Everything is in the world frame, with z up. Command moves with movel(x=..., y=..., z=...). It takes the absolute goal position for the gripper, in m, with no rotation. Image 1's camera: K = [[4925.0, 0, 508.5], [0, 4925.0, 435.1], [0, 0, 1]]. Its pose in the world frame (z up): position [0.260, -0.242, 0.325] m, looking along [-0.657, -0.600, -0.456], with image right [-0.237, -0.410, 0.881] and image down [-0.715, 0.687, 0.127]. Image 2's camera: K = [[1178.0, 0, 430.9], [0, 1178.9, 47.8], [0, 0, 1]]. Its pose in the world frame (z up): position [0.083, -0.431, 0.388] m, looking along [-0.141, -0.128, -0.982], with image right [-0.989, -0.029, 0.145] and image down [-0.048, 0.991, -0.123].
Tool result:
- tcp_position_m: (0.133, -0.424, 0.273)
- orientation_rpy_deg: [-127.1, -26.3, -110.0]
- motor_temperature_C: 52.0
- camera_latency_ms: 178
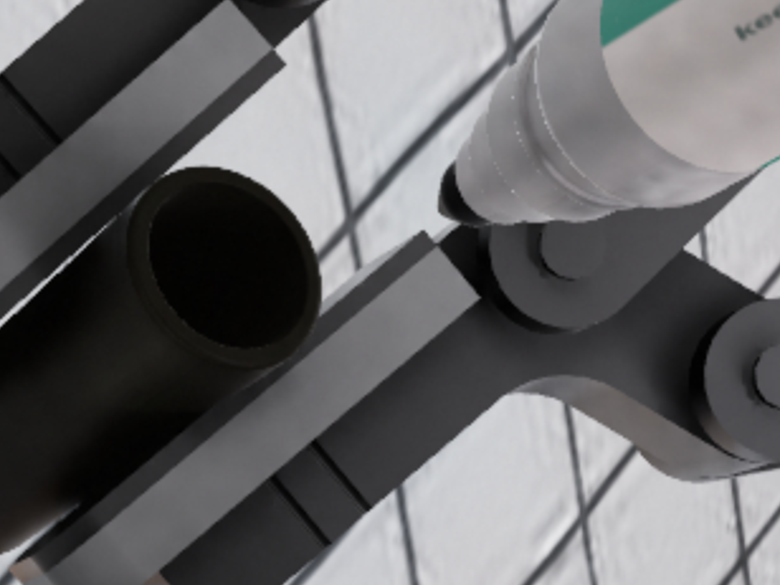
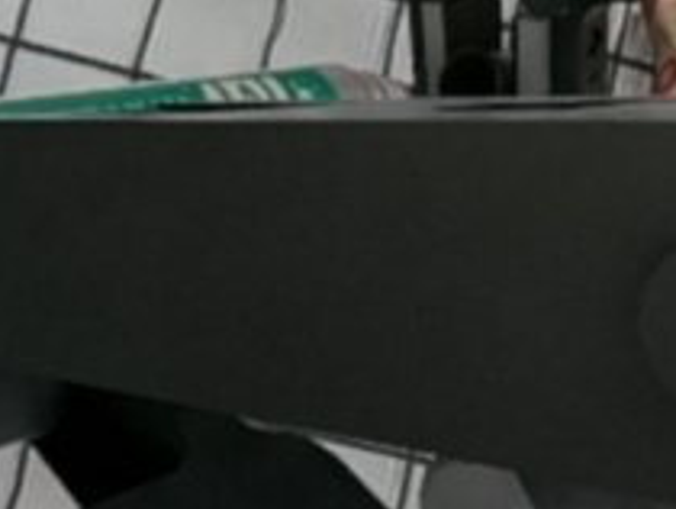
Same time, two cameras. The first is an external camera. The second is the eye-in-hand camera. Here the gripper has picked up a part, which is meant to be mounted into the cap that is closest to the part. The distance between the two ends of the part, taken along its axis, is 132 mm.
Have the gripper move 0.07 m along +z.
movel(x=0.133, y=-0.424, z=0.343)
